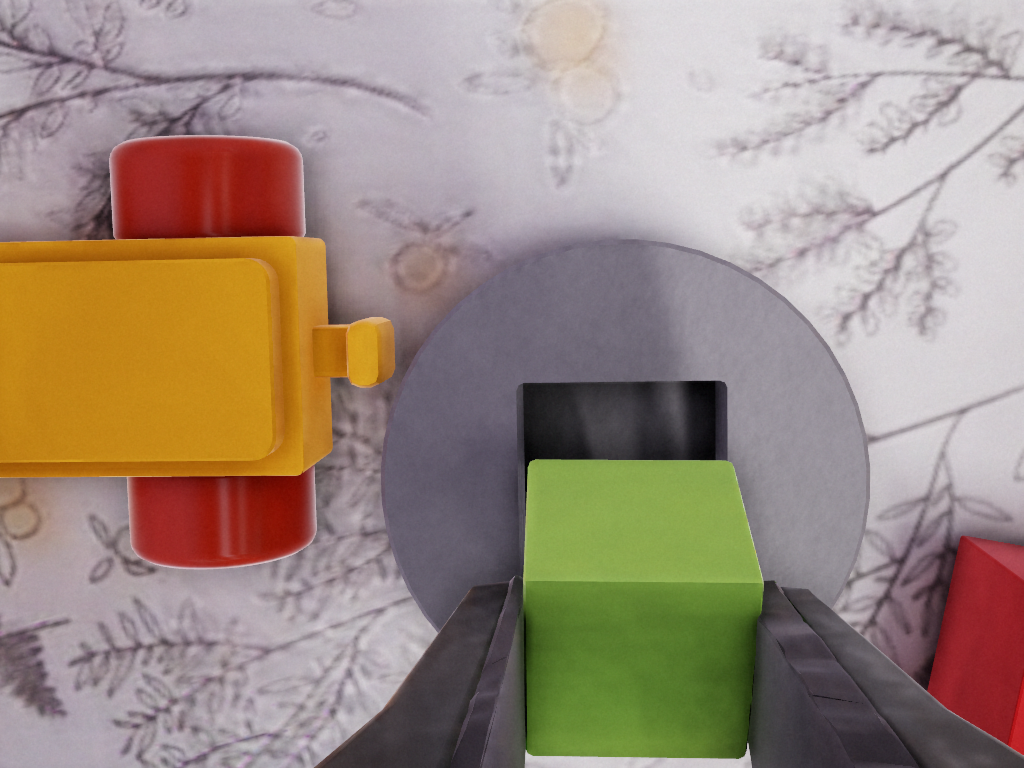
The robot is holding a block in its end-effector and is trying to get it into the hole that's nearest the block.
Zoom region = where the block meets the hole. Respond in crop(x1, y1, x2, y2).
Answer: crop(310, 178, 900, 768)
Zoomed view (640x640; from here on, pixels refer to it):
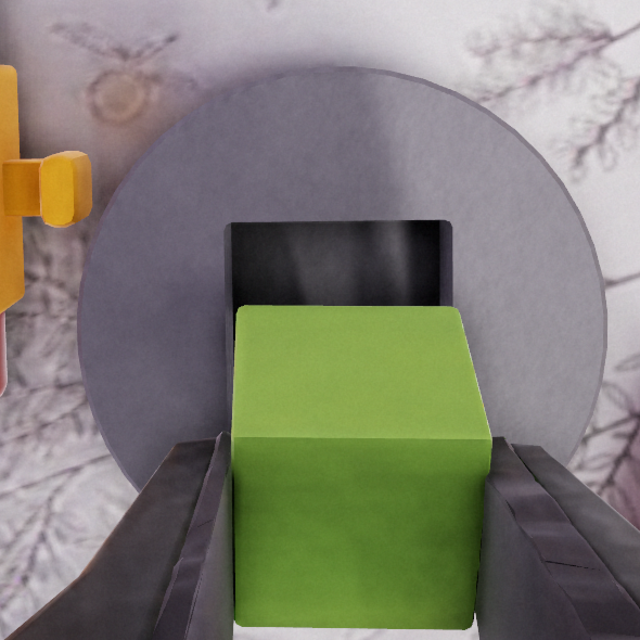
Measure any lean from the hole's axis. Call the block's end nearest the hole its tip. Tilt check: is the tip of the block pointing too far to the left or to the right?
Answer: left
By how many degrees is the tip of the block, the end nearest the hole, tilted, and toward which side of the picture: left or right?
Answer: 2° to the left
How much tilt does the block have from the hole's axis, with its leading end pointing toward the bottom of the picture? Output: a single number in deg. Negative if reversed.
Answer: -21
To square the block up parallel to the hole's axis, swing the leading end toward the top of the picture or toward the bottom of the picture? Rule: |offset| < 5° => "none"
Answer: Down
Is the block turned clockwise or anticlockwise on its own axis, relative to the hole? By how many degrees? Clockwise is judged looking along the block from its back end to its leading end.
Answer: 1° clockwise
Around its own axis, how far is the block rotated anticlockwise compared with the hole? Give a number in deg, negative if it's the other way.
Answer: -1
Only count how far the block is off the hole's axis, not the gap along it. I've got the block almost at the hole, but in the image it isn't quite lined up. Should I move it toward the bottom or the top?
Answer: top
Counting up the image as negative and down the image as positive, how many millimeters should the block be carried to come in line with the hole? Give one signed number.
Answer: -6.1 mm
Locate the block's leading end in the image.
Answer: (344, 394)
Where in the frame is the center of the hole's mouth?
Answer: (338, 333)
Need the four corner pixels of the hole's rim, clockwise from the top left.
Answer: (223, 222), (452, 219), (453, 444), (227, 444)
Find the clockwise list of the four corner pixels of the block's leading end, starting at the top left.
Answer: (236, 301), (459, 302), (444, 480), (238, 478)
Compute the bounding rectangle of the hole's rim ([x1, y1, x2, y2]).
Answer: [223, 219, 453, 444]
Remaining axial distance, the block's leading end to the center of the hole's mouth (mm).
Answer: Hard to tell when looking along the axis: probably 1 to 18 mm. A look from the side would help.
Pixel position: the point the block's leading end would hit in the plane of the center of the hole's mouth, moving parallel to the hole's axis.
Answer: (342, 382)
